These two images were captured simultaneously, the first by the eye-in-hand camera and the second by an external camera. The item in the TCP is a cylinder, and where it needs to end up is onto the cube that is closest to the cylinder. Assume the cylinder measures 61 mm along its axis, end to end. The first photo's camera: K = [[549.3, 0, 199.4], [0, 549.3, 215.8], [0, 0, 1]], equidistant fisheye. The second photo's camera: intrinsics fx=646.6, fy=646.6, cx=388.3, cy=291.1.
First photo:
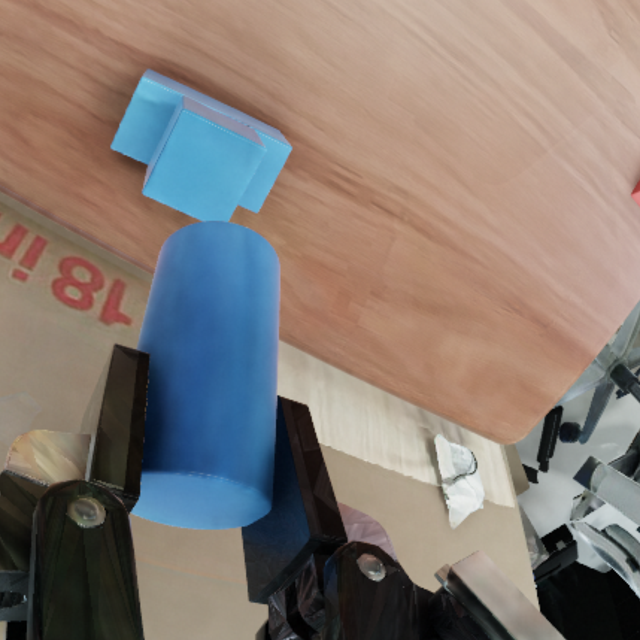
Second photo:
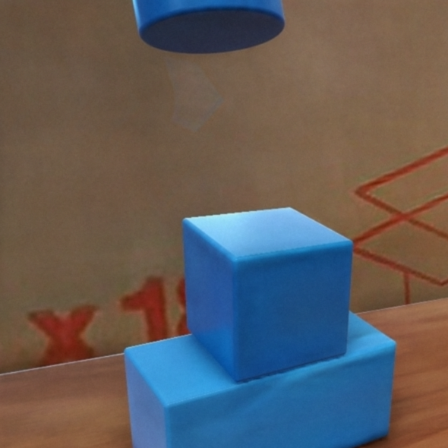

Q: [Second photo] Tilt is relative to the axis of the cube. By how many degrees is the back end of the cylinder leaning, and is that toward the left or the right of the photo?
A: 9.1°, toward the left.

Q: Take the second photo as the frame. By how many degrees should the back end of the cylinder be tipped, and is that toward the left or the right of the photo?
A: 9.1°, toward the right.

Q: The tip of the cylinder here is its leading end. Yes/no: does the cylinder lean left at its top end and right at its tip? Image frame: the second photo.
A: yes

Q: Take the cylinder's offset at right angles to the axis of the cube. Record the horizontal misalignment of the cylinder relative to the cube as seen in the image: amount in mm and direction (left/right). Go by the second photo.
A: 10.7 mm left

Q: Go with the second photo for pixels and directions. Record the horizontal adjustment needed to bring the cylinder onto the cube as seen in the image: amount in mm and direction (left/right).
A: 10.7 mm right

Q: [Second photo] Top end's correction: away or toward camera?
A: toward

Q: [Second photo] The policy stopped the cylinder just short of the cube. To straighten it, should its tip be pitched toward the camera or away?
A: Its tip should be pitched away from the camera.

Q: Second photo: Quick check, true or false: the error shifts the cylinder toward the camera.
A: False
